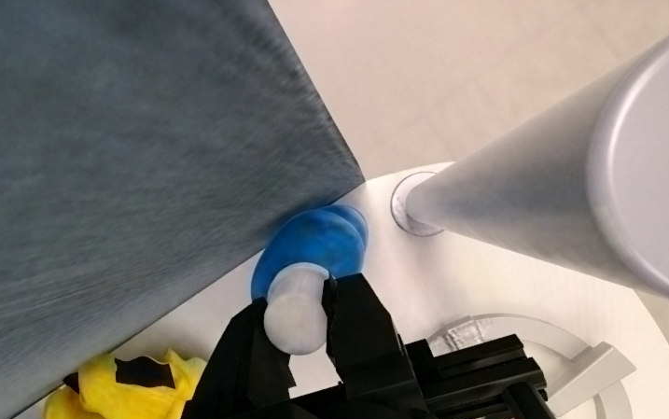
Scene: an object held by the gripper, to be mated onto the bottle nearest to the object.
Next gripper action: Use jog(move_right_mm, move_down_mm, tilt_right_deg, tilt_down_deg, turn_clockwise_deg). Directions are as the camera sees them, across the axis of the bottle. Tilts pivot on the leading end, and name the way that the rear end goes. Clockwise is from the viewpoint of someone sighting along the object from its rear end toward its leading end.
jog(-6.3, -3.3, -5, -7, 0)
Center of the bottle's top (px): (290, 284)
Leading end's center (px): (305, 296)
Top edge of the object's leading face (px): (304, 261)
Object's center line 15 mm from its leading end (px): (300, 313)
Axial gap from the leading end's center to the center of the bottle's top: 0.003 m
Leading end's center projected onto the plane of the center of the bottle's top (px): (307, 294)
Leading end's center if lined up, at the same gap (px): (288, 286)
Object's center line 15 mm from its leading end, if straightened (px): (296, 307)
